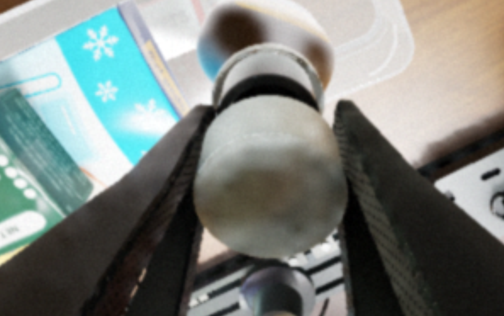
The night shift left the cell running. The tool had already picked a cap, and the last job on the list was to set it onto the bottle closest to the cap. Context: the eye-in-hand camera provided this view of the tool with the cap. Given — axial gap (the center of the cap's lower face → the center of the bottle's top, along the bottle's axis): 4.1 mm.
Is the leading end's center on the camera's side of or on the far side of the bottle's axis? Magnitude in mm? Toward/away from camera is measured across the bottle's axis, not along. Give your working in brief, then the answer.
Leading end at (270, 155), bottle at (268, 124)
Gap along the axis ≈ 4.1 mm
Pushed straight on, it lands at (269, 146)
Its miss has a component of 21.7 px away from the camera
Scale that way ≈ 3.94 px/mm
Offset = 21.7 / 3.94 = 5.5 mm
Answer: far side, 5.5 mm

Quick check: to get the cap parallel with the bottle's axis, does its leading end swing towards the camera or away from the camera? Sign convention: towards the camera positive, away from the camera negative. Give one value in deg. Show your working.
If it were straight, the cap would be seen about 31° from end-on
It's seen about 37° from end-on
Its tail end leans 37 - 31 = 6° away from the camera, so its leading end points towards the camera
Answer: -6

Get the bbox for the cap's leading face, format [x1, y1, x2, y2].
[202, 95, 337, 209]

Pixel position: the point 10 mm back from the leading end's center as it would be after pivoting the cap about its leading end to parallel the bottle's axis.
(270, 182)

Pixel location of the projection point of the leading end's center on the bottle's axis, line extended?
(268, 133)
